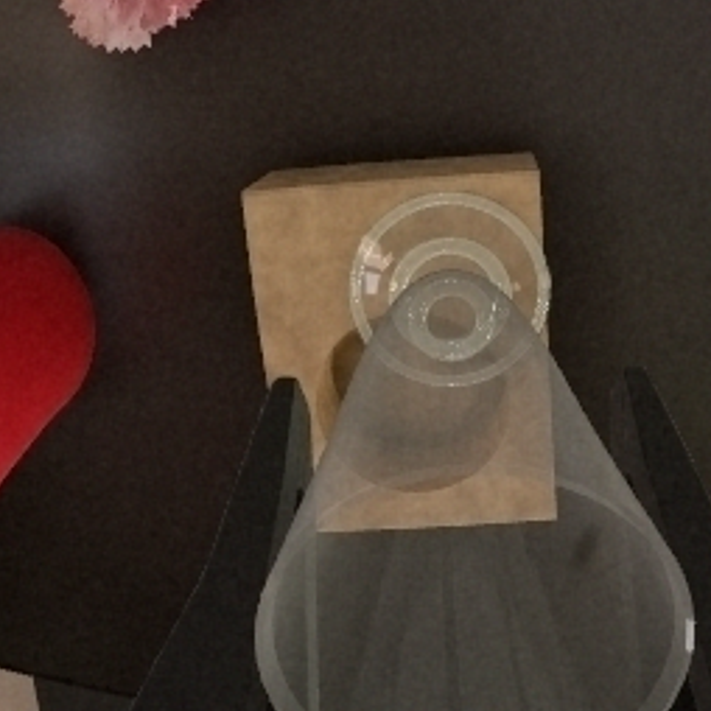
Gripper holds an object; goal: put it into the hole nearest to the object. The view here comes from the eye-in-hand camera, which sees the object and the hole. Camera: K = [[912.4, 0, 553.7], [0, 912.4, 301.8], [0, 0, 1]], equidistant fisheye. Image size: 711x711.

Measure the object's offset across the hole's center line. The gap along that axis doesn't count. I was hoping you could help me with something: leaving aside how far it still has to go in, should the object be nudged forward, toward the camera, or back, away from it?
back
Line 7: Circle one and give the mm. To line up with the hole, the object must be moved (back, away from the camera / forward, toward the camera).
Back, away from the camera, 35 mm
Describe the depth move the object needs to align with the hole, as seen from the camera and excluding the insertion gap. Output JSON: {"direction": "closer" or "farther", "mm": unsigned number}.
{"direction": "farther", "mm": 35}
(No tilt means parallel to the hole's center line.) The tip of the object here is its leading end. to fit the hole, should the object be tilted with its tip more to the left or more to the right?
right
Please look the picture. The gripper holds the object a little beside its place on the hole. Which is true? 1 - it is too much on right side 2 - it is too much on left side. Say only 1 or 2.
1
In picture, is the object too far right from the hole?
Yes
